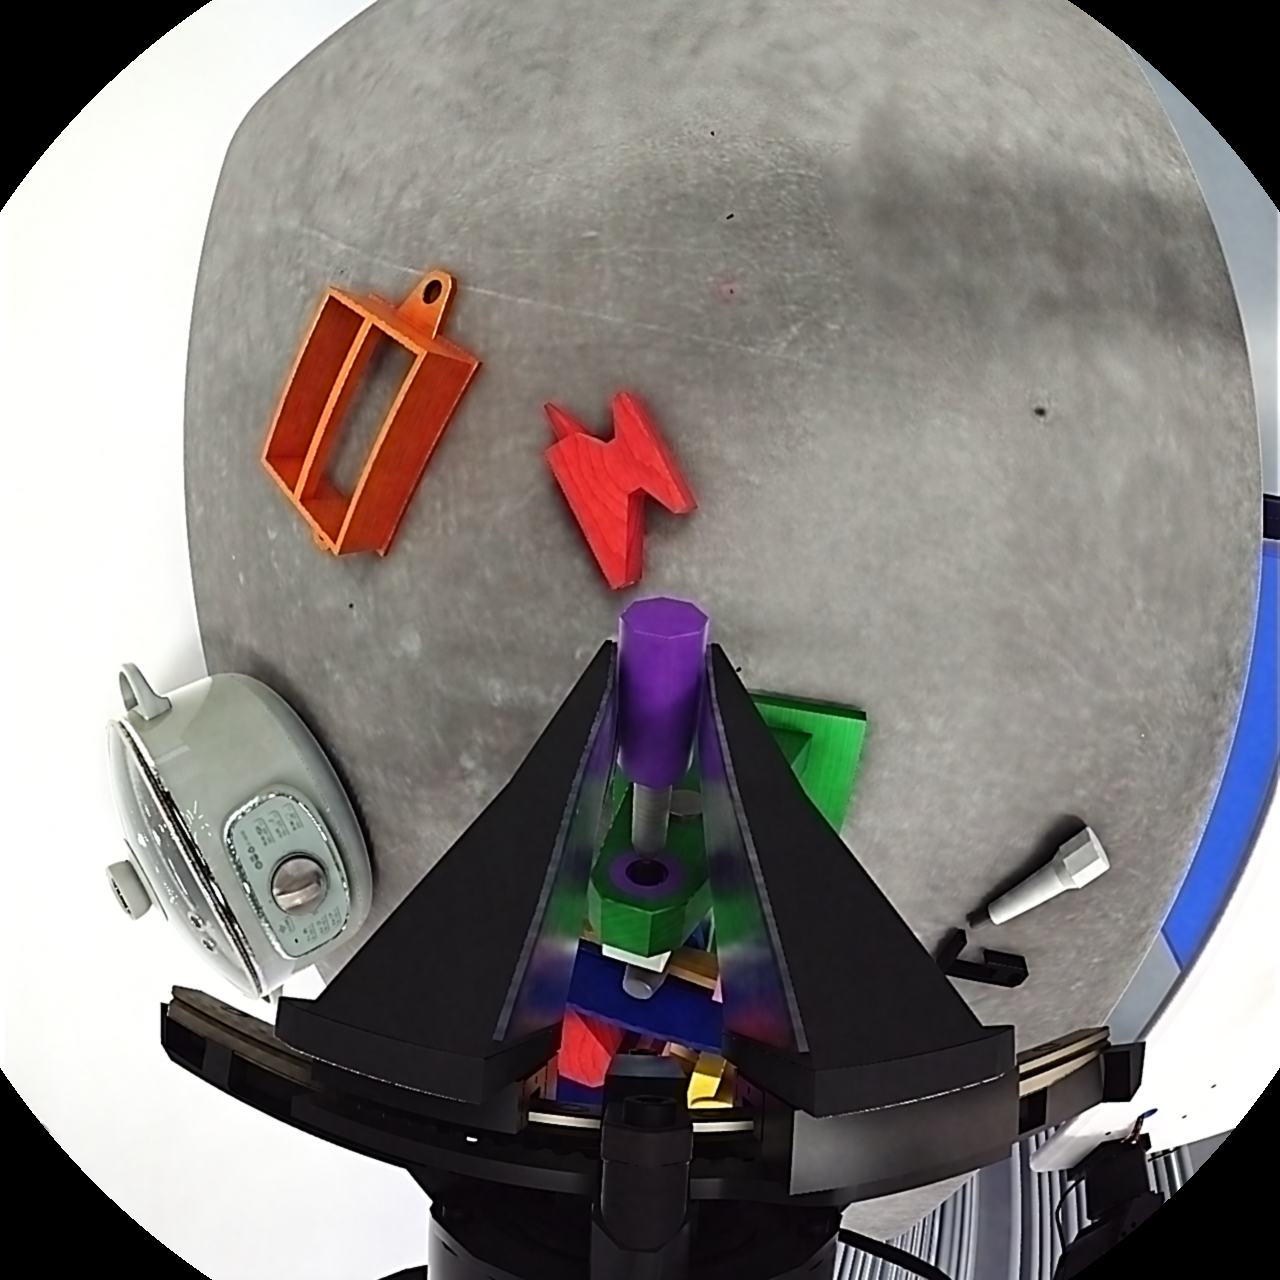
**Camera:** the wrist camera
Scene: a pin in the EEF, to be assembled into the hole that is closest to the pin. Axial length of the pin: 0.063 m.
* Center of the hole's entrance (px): [647, 872]
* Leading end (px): [648, 850]
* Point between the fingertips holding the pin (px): [662, 648]
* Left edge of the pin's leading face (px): [634, 849]
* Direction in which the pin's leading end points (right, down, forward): [-0.04, 0.86, 0.50]
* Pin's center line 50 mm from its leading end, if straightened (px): [659, 649]
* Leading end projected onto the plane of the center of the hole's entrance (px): [647, 863]
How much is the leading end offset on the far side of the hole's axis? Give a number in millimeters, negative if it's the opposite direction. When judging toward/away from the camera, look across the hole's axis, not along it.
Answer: +3.6
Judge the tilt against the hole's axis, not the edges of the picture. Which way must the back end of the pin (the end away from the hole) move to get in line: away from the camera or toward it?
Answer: Away from the camera
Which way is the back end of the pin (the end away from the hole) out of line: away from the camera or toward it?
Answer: Toward it
